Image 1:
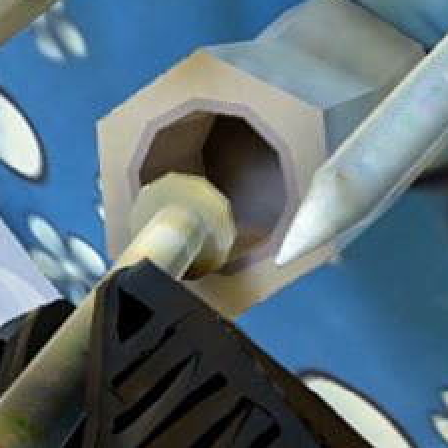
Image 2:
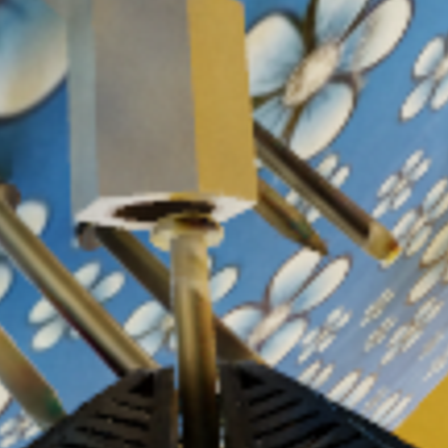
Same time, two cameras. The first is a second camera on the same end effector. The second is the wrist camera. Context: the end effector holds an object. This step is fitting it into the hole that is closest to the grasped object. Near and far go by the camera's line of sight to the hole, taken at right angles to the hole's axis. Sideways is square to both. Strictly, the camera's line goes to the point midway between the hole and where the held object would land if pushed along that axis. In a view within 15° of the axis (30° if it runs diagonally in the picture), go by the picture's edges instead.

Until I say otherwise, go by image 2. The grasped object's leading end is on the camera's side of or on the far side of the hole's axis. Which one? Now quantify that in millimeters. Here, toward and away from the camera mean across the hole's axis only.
1.7 mm to the camera's side
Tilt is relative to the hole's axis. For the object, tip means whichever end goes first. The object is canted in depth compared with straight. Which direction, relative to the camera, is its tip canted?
Away from the camera
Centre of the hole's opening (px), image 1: (211, 186)
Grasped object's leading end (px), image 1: (188, 218)
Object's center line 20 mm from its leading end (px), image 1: (121, 305)
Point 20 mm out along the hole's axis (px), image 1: (130, 223)
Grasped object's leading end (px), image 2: (185, 218)
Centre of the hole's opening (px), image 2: (163, 211)
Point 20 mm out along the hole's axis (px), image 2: (173, 369)
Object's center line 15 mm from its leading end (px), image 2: (193, 334)
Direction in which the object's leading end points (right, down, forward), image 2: [-0.09, -0.81, 0.58]
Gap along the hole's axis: 1.3 mm
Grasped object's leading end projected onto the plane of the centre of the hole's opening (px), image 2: (185, 207)
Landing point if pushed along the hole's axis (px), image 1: (193, 216)
